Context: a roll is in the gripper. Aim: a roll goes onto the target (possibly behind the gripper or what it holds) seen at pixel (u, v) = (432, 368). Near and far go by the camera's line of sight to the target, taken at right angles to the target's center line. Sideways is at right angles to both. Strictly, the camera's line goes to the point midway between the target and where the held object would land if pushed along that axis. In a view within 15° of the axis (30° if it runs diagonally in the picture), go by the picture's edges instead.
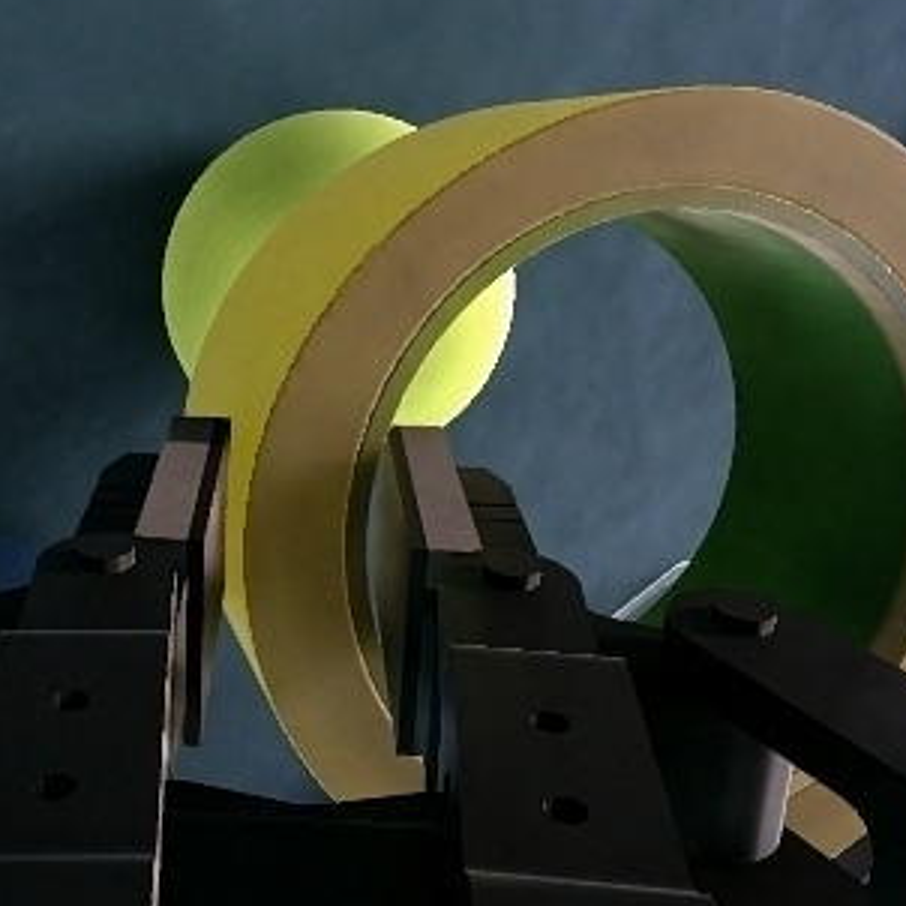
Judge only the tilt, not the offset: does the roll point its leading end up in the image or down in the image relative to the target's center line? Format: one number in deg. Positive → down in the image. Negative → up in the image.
+5
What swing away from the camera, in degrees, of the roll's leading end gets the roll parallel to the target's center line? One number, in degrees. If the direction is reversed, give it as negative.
-26
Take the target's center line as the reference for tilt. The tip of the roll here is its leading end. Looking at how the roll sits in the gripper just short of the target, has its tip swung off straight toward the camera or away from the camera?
Its tip has swung 26° away from the camera.
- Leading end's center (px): [515, 437]
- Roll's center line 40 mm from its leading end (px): [637, 504]
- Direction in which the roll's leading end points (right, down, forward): [-0.21, -0.15, 0.97]
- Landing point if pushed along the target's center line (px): [434, 368]
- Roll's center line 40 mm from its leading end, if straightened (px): [697, 592]
